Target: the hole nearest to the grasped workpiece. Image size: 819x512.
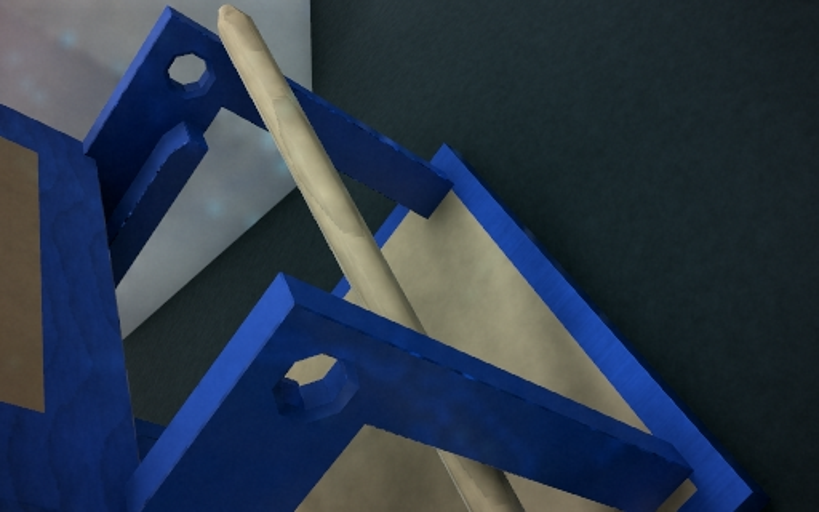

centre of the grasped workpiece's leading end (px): (225, 9)
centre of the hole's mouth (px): (189, 74)
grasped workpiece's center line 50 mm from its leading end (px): (313, 171)
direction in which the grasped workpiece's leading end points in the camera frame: [-0.45, -0.80, 0.40]
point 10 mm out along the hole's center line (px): (196, 90)
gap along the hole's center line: 8.3 mm
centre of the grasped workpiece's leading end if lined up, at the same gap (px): (194, 87)
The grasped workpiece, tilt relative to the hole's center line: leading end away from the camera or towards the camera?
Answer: towards
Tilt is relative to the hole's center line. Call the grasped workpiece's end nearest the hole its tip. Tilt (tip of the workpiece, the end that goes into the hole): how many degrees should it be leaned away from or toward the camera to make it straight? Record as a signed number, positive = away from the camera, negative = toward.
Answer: 27°
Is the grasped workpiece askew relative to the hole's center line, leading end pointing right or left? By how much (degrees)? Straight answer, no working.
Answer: 0 degrees
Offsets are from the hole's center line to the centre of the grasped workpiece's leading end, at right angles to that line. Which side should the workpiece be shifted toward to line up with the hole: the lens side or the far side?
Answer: the far side
